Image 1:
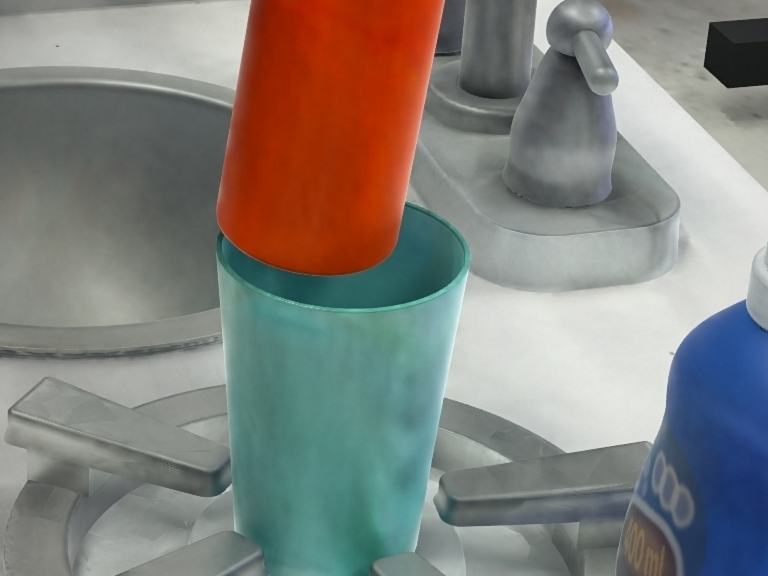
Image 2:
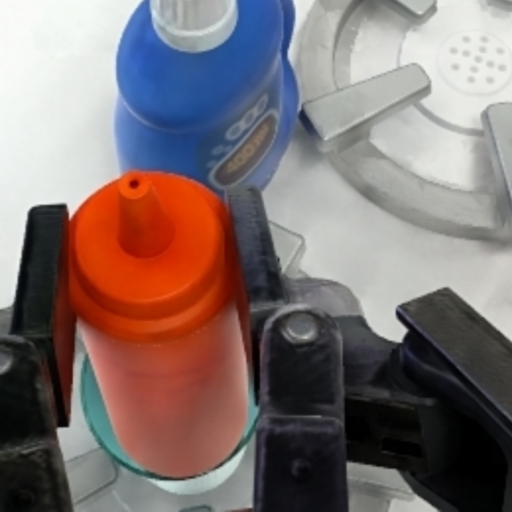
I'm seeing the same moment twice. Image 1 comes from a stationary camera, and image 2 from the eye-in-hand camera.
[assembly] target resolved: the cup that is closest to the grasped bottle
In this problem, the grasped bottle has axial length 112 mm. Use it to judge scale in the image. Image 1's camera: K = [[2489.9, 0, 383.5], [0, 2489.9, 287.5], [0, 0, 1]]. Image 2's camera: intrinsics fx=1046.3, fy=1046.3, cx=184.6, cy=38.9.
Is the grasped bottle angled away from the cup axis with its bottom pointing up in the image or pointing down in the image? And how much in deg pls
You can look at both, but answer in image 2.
down, 7.3°
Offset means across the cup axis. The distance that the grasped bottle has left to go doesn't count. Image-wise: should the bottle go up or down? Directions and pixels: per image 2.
Up
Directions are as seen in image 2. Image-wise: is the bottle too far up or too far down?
Too far down
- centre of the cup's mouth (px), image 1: [343, 248]
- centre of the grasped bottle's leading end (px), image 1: [306, 228]
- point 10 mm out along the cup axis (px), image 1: [346, 201]
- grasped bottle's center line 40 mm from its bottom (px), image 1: [340, 43]
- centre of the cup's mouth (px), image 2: [173, 380]
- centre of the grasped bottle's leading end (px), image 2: [180, 407]
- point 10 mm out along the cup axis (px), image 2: [170, 370]
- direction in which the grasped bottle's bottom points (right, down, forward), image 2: [0.06, 0.62, 0.78]
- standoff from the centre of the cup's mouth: 3 mm
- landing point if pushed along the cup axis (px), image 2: [180, 409]
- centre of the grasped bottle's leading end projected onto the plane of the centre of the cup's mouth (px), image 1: [305, 241]
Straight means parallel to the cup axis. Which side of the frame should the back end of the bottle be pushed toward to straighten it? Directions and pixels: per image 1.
Left
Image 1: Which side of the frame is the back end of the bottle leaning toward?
Right
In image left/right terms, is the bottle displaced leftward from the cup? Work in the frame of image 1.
Yes
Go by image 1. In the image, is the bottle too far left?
Yes
